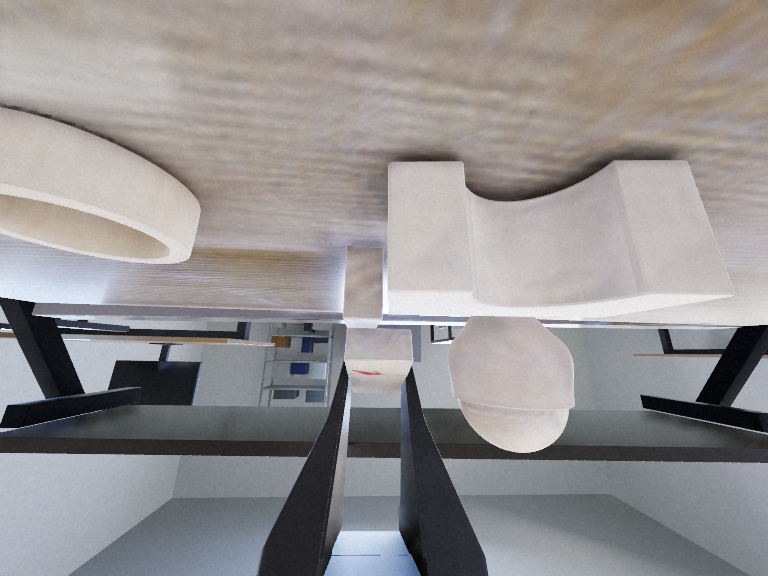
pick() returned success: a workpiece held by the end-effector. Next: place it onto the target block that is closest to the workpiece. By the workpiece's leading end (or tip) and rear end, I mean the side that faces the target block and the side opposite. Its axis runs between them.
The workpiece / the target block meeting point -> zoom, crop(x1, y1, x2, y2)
crop(320, 270, 460, 410)
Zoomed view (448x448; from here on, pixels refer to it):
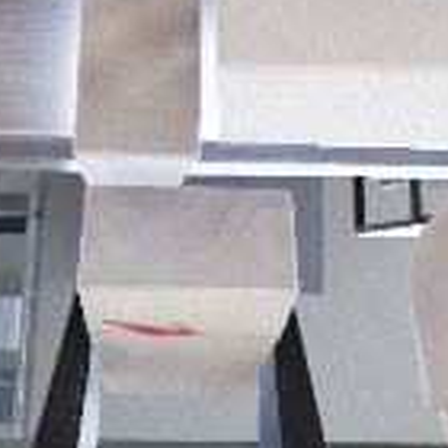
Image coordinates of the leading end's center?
x=183, y=262
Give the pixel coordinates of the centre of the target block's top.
x=132, y=182
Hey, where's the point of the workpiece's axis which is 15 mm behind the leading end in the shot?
x=179, y=353
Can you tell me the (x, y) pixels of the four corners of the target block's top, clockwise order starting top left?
x=68, y=155, x=203, y=159, x=171, y=199, x=88, y=197
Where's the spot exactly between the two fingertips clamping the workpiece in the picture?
x=190, y=293
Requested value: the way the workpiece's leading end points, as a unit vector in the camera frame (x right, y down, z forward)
[0.02, -0.82, 0.57]
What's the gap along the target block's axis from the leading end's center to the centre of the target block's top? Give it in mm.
11 mm
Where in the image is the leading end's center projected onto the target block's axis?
x=129, y=260
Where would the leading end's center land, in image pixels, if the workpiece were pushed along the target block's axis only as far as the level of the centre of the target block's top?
x=185, y=193
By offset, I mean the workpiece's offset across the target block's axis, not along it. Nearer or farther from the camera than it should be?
farther
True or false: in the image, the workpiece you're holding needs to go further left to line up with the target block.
True
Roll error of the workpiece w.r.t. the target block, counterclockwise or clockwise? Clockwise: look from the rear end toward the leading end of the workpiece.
counterclockwise
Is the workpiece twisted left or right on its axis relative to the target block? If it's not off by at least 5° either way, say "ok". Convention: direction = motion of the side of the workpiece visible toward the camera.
ok
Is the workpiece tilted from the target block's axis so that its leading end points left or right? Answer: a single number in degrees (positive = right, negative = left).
1
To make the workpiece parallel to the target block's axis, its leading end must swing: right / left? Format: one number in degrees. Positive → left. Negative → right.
1
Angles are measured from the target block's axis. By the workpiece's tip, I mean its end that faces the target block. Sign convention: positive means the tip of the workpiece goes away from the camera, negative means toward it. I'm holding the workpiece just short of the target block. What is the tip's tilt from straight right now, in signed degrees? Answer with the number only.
20
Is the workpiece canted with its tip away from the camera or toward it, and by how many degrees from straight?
Tip away from the camera, 20°
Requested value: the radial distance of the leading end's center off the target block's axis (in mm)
19 mm
